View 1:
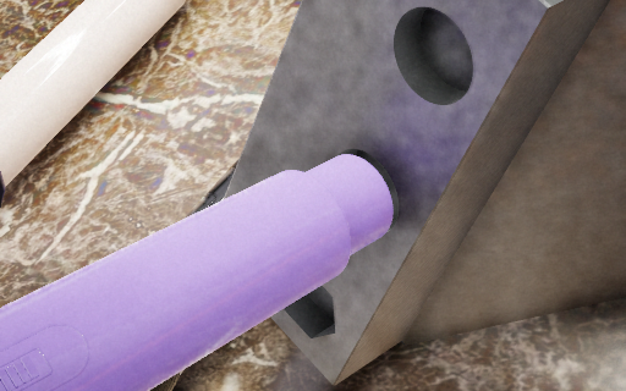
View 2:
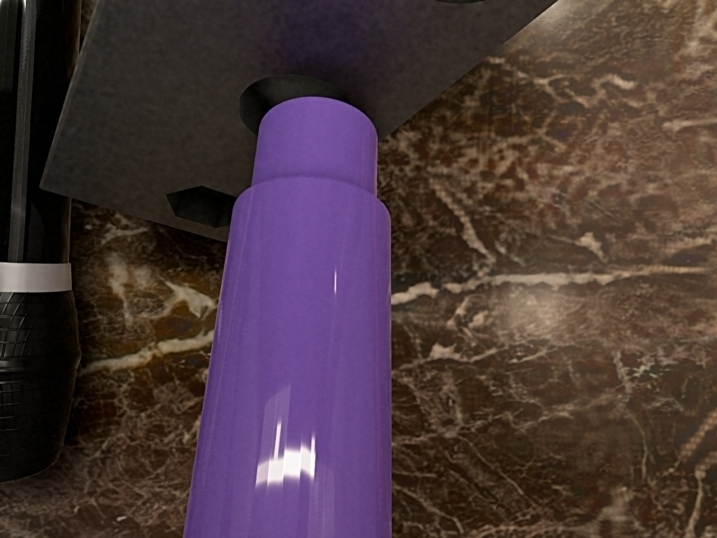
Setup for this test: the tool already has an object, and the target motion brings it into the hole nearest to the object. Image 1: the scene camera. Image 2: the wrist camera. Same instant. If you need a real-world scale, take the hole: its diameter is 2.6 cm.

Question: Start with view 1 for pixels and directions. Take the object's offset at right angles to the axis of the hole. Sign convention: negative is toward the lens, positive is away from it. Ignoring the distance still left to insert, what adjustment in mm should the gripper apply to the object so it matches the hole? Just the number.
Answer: 6.2
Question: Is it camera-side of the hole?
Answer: Yes.
